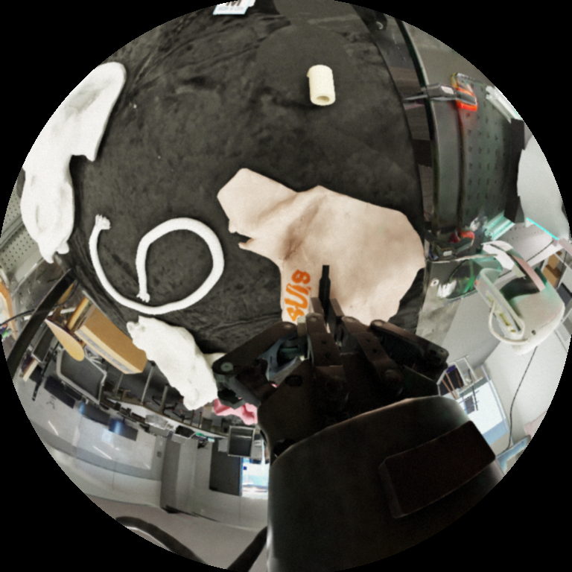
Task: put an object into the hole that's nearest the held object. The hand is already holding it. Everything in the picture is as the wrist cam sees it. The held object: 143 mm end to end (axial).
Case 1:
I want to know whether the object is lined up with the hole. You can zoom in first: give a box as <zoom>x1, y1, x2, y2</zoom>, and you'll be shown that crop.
<zoom>220, 50, 500, 330</zoom>
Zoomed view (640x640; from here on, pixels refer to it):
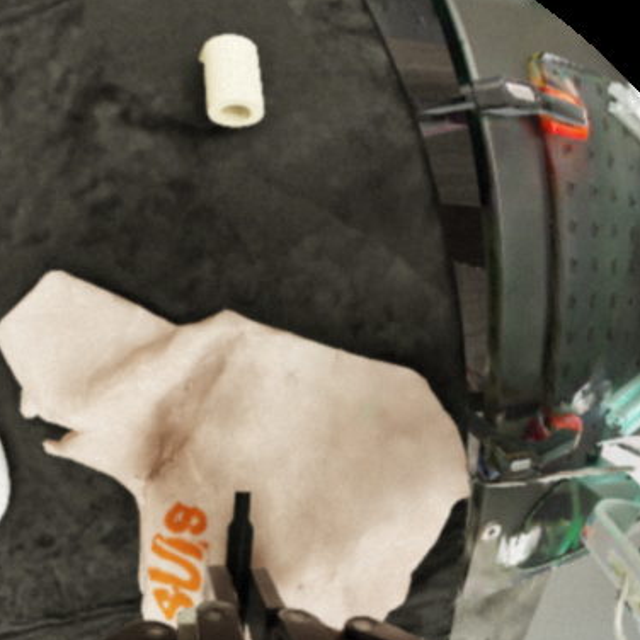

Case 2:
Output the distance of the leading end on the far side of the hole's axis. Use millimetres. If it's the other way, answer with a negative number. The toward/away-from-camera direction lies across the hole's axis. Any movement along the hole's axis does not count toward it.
6.3

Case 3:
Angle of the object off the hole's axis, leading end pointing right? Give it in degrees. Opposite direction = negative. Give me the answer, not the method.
1

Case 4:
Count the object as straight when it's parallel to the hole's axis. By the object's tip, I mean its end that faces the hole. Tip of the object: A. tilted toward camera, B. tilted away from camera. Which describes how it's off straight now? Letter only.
B

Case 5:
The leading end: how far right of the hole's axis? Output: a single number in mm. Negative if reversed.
0.1

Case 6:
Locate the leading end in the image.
(242, 490)

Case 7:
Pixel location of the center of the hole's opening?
(235, 113)

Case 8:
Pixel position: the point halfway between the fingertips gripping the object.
(231, 593)

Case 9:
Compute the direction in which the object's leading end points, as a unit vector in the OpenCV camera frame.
[0.01, -0.96, -0.27]

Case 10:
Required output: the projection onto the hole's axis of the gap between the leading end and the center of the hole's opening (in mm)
140.8

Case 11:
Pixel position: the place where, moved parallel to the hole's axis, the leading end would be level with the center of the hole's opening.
(236, 121)
